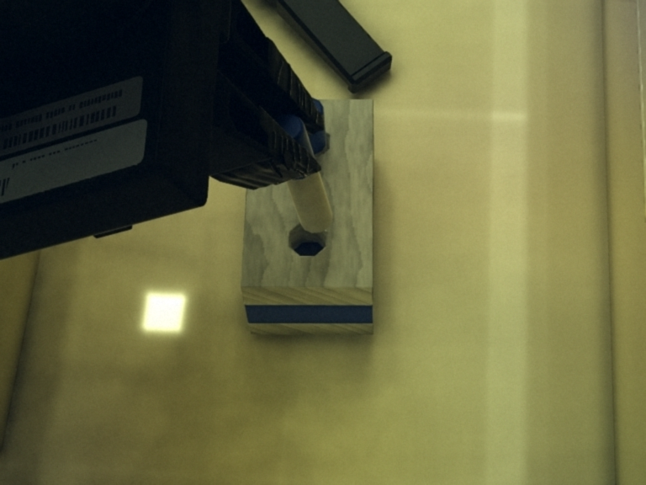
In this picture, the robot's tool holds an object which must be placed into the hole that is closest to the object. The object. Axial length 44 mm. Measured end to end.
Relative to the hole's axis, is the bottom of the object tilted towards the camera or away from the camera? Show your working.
Bottom at [316, 219]
30 mm back along its center line: [296, 158]
If it were straight, that would be at [311, 160]
The difference has a component of 3.8 px away from the camera
At about 3.37 px/mm, that's 3.8 / 3.37 = 1.1 mm
Its upper end leans asin(1.1 / 30) = 2° that way, so its bottom points towards the camera
Answer: Towards
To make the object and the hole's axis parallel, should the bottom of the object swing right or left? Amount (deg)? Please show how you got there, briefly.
Bottom at [316, 219]
30 mm back along its center line: [296, 158]
If it were straight, that would be at [311, 160]
The difference has a component of 15.0 px left
At about 3.97 px/mm, that's 15.0 / 3.97 = 3.8 mm
Its upper end leans asin(3.8 / 30) = 7° that way, so its bottom points right
Answer: 7 degrees left
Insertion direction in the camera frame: [0.04, 0.48, 0.88]
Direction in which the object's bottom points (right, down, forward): [0.17, 0.50, 0.85]
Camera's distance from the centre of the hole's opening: 37.7 cm
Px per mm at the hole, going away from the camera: 3.2
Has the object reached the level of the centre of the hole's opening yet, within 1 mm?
No
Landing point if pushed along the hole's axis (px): [318, 238]
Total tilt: 8 degrees
